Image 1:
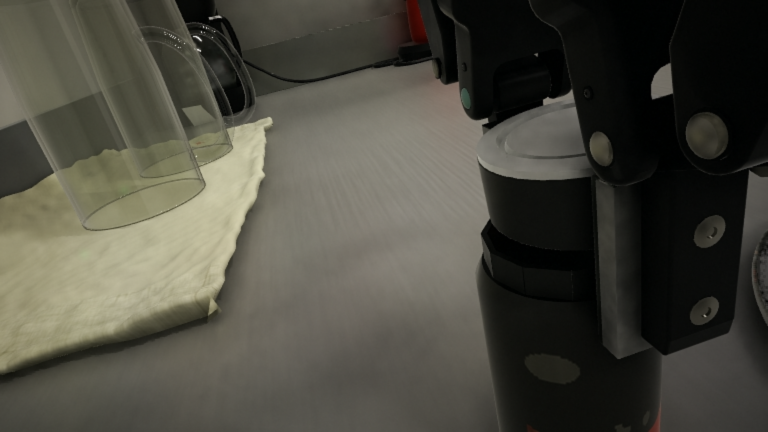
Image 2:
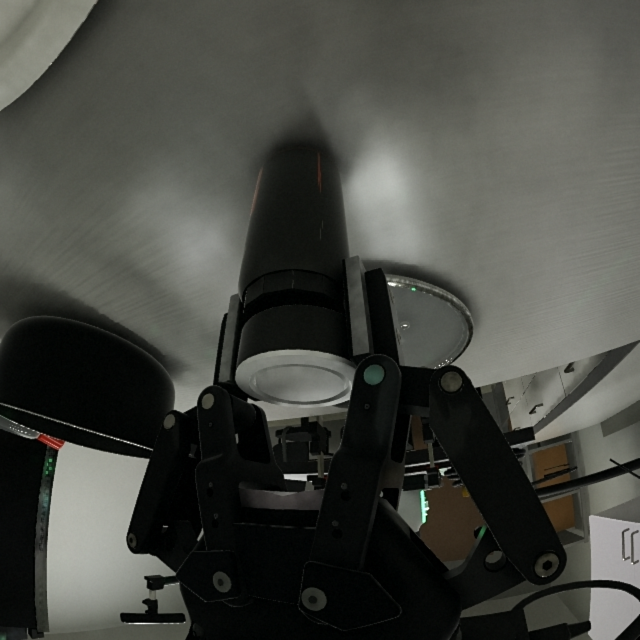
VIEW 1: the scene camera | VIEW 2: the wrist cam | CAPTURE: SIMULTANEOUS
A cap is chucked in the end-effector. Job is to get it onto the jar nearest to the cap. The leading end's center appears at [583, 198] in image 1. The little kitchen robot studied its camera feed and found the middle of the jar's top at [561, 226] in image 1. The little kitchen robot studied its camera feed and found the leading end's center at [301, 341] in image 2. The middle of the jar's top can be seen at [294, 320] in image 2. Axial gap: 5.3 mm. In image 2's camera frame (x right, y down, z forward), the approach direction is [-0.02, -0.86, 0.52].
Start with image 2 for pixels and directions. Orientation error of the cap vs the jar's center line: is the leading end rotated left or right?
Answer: right
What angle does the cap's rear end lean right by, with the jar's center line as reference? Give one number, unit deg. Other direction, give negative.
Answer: -2
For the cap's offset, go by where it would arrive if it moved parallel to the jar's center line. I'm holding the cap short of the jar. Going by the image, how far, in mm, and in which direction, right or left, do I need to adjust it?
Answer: 3 mm, left
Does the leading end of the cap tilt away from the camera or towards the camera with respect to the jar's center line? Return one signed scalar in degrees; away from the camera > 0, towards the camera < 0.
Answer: 4
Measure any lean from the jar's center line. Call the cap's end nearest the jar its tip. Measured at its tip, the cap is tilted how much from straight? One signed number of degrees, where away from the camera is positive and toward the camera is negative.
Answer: +4°
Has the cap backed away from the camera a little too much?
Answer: Yes
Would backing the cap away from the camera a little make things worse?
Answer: Yes
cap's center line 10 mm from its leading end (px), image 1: [579, 157]
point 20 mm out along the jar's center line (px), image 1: [556, 141]
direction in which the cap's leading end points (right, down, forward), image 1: [0.28, 0.86, 0.42]
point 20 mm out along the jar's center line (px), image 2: [293, 376]
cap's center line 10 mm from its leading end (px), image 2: [300, 367]
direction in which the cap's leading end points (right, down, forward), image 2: [0.01, -0.82, 0.57]
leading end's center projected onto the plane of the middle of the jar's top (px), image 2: [302, 327]
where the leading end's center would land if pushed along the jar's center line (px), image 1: [584, 220]
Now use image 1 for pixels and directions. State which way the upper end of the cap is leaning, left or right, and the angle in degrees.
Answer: Left, 3 degrees
